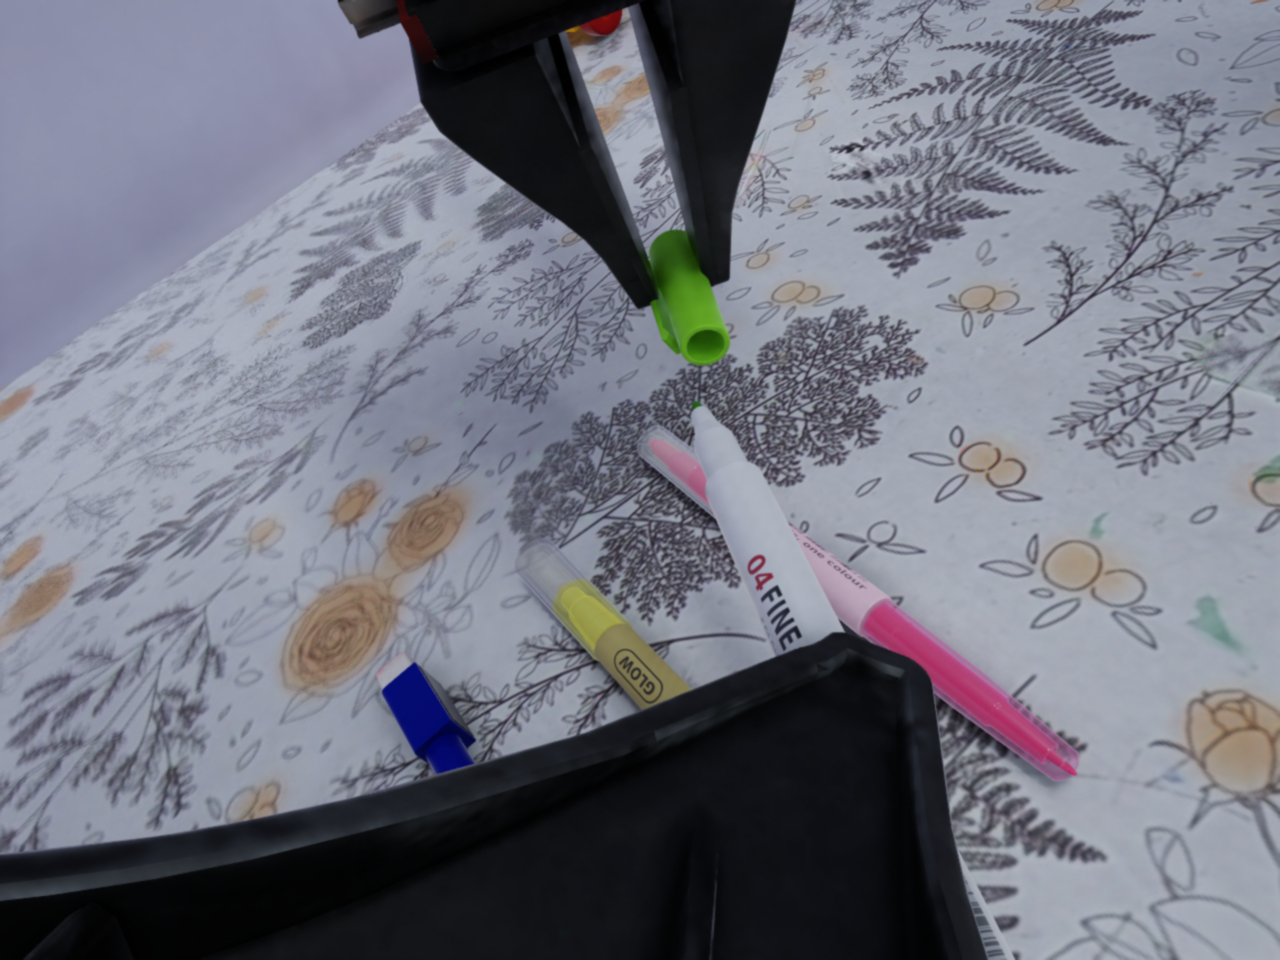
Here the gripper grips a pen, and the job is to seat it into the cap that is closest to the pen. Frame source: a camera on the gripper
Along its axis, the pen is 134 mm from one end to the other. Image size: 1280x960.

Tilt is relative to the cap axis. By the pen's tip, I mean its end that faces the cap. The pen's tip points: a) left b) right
a
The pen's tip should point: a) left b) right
b
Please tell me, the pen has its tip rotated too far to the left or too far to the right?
Too far to the left.
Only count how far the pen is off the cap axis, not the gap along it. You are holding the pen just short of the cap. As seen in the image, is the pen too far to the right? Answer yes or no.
No
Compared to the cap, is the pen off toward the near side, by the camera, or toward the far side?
Toward the near side, 8.3 mm.
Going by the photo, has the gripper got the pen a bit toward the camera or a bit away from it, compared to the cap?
A bit toward the camera, 8.3 mm.
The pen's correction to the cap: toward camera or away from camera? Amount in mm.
Away from camera, 8.3 mm.
